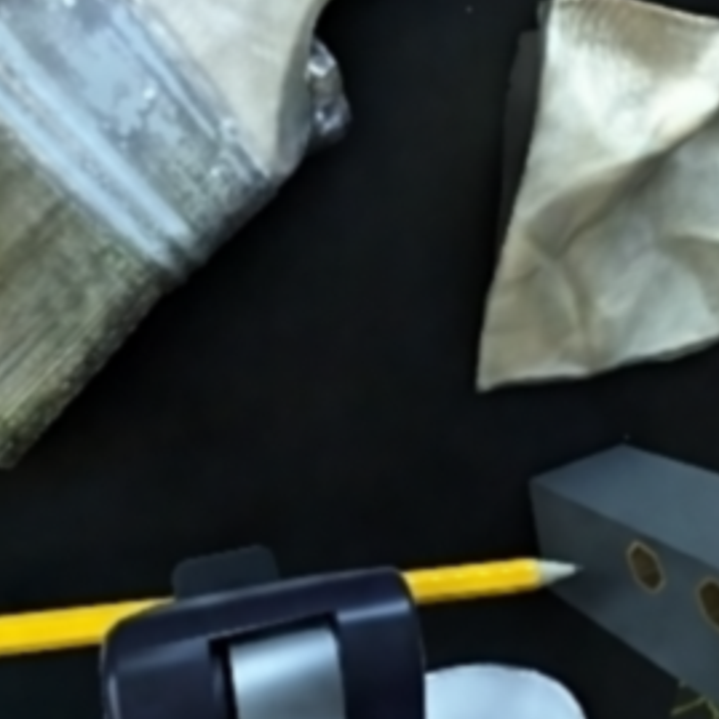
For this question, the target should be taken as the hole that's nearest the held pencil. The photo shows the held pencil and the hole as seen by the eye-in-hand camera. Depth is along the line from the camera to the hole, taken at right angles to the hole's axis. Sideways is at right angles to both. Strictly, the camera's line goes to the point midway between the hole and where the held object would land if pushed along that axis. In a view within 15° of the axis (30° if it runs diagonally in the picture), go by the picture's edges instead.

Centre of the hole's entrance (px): [645, 567]
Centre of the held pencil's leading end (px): [582, 568]
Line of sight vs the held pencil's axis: 66°
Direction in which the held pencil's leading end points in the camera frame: [0.96, -0.05, 0.27]

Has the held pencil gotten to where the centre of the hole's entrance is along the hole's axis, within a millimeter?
No
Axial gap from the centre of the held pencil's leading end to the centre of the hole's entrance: 17.8 mm
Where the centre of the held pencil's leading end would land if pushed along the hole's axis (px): [636, 544]
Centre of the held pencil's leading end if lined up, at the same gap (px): [592, 592]

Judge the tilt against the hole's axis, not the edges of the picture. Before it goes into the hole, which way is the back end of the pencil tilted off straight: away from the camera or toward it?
The back end is tilted 2° away from the camera.

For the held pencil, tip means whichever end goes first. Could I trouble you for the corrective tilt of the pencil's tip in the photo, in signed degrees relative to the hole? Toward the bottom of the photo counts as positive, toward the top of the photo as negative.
-16°

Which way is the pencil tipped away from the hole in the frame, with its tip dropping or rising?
dropping

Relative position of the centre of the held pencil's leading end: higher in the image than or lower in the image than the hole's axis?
Higher

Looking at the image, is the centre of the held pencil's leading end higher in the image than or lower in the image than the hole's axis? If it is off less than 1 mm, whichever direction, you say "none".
Higher
